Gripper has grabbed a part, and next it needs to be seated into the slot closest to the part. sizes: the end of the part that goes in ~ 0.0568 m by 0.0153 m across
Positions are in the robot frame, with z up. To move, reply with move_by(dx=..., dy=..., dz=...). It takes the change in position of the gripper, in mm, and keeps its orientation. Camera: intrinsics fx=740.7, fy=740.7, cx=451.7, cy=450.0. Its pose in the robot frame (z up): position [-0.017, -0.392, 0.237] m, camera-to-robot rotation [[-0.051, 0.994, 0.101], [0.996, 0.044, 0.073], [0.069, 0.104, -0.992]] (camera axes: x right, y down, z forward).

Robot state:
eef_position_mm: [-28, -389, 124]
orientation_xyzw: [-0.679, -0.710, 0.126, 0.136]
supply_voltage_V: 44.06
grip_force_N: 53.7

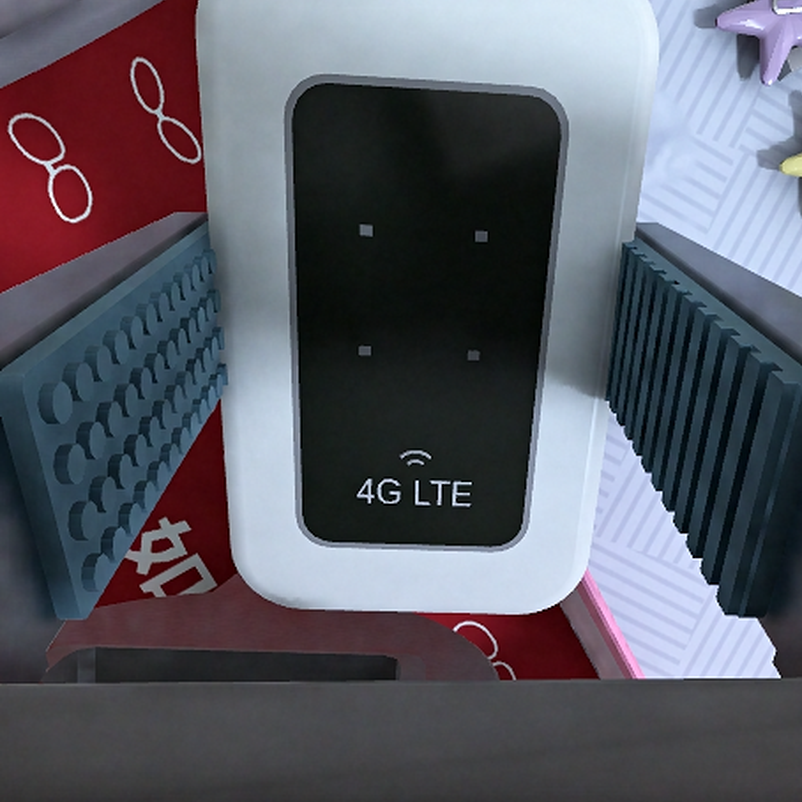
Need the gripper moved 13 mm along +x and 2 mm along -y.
move_by(dx=13, dy=-2, dz=0)
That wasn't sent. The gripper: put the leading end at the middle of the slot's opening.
move_by(dx=14, dy=-30, dz=0)
